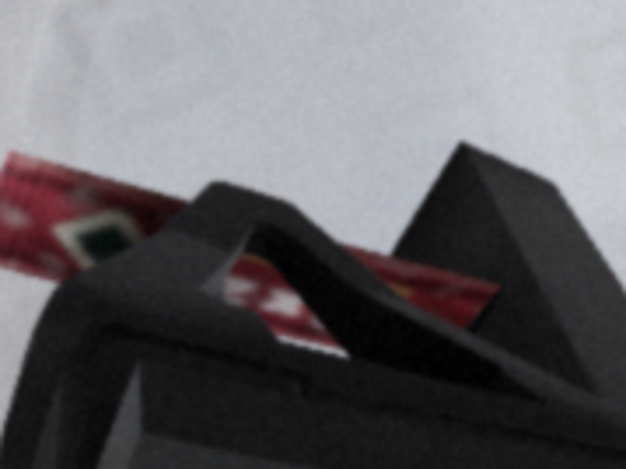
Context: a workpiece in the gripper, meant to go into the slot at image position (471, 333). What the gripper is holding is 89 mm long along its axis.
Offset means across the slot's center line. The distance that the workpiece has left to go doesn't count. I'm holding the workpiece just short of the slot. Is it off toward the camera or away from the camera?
It's off toward the camera.
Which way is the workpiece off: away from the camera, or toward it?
toward
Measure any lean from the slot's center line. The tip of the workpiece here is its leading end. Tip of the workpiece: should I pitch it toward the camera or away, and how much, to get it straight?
Toward, 2°
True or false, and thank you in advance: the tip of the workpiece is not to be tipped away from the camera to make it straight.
True
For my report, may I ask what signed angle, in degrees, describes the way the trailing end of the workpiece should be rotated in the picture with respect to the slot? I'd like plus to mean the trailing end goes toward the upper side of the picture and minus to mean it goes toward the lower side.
+5°
